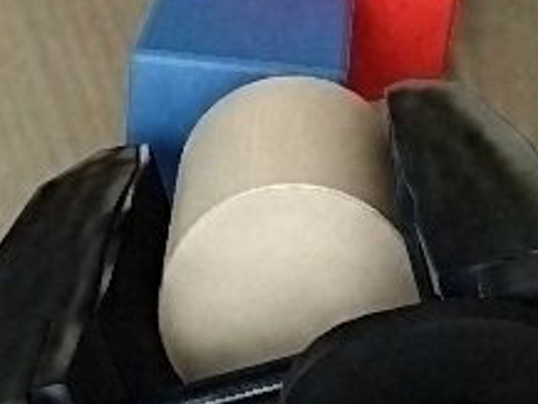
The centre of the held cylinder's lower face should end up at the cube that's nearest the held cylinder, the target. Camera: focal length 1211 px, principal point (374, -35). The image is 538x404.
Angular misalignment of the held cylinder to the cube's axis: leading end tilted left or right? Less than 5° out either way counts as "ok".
ok
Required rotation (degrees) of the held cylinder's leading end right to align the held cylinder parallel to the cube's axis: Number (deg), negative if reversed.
4
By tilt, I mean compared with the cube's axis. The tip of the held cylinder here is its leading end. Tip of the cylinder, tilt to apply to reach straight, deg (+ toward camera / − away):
8°
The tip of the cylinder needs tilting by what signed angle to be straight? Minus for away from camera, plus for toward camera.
+8°
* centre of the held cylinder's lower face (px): (289, 180)
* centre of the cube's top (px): (228, 162)
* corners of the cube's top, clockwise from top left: (126, 48), (348, 75), (322, 266), (117, 242)
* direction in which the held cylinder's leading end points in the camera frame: [-0.06, -0.31, 0.95]
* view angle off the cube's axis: 36°
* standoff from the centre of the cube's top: 3.3 mm
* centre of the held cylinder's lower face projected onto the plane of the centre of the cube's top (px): (292, 166)
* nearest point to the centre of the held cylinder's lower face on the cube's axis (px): (225, 177)
